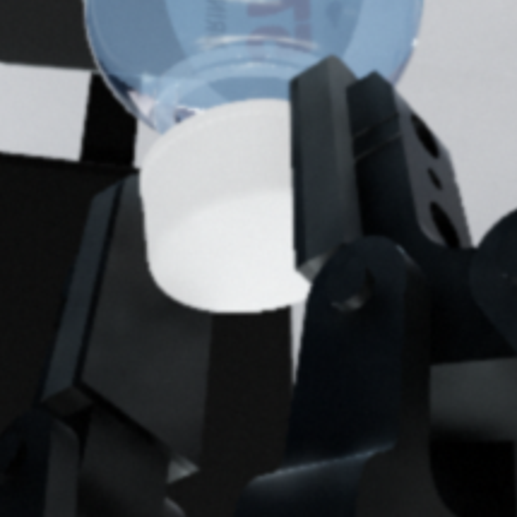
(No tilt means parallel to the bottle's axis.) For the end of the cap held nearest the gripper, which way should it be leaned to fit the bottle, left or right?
left
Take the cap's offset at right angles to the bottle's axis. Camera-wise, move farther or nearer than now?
Farther
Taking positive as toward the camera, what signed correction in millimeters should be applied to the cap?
-2 mm
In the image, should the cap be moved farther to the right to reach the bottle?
Yes
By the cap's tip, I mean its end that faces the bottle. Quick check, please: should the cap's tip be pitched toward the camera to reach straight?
Yes
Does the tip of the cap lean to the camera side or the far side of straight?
It leans to the far side, by 10°.
